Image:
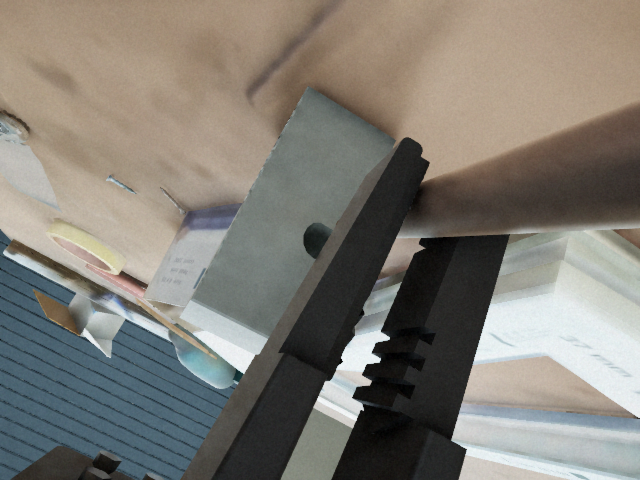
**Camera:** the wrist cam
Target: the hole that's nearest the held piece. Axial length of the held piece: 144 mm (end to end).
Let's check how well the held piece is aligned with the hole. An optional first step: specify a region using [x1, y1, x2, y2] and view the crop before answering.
[280, 180, 380, 280]
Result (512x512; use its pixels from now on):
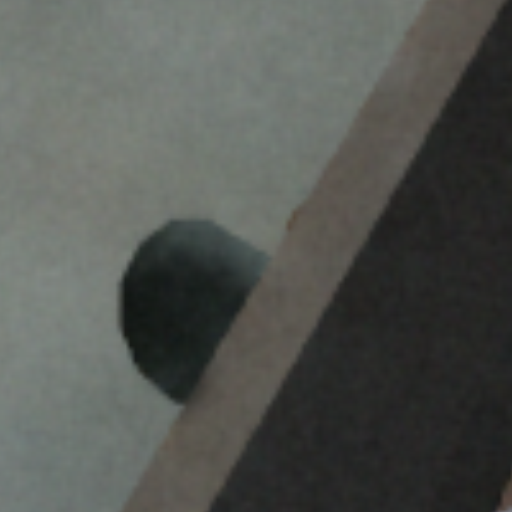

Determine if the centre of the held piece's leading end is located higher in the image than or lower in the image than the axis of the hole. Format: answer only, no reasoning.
higher

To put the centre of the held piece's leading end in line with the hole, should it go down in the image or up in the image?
down
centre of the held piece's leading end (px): x=324, y=242
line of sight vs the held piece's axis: 12°

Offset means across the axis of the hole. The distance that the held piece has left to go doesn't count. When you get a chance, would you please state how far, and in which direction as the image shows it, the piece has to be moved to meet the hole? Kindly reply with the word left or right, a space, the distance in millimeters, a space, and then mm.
left 3.3 mm

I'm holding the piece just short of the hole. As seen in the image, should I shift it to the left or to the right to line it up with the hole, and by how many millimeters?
To the left, 3.3 mm
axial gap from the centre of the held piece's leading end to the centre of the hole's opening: 12.4 mm

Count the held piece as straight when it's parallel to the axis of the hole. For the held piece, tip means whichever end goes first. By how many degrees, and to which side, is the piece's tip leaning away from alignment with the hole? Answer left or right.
10 degrees, right

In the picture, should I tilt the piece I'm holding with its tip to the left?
Yes
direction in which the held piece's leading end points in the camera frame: [-0.15, 0.02, 0.99]
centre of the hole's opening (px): x=208, y=313
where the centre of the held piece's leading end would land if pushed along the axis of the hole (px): x=254, y=294
